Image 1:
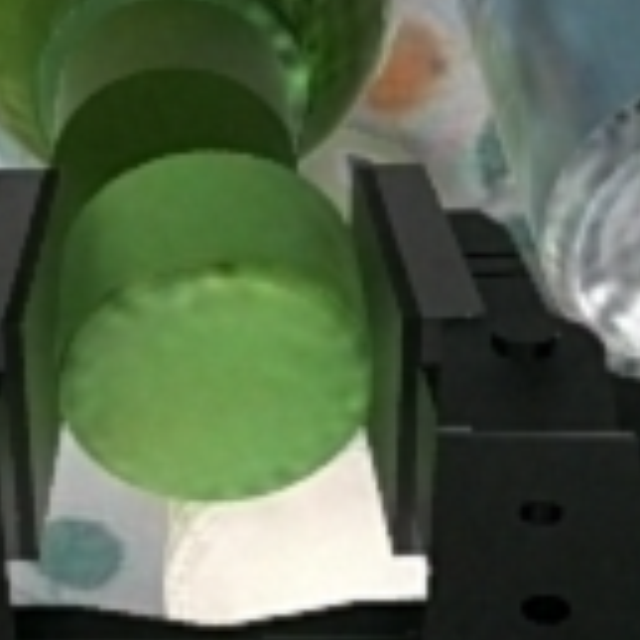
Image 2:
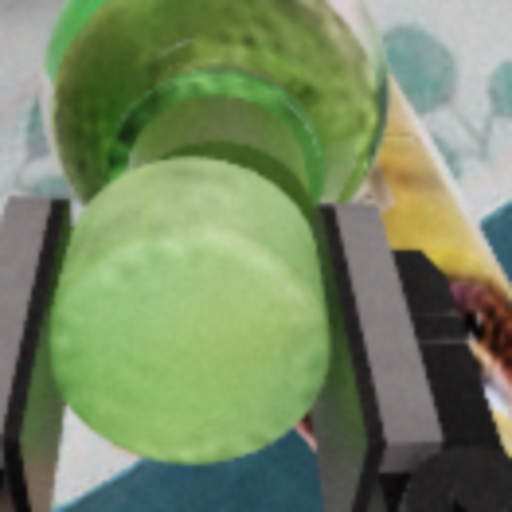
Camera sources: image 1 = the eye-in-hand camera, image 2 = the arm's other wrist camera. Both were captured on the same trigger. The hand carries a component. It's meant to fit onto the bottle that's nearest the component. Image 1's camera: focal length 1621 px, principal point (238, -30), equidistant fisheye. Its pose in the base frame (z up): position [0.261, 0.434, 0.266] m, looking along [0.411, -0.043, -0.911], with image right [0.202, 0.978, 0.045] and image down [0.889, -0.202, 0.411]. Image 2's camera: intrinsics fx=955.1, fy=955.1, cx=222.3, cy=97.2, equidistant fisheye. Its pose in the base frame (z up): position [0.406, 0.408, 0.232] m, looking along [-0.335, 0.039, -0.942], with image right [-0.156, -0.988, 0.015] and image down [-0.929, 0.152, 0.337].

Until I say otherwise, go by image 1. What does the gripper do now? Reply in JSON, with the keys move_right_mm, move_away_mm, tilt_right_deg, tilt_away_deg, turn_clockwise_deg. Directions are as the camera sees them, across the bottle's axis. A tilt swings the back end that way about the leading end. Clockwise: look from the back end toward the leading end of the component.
{"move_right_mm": -3.1, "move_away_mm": -2.5, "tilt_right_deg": -1, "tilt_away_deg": -1, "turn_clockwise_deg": 0}
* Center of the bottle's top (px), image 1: (174, 177)
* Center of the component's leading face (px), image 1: (208, 277)
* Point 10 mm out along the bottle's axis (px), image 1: (175, 229)
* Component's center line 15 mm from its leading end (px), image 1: (215, 373)
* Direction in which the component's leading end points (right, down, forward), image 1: [-0.06, -0.42, 0.91]
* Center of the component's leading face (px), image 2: (192, 273)
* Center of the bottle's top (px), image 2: (217, 233)
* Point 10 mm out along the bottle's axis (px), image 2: (217, 271)
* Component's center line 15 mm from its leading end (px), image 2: (188, 345)
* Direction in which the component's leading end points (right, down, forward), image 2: [0.00, -0.33, 0.95]
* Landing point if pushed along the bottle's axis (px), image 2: (193, 215)
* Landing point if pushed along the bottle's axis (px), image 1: (204, 196)
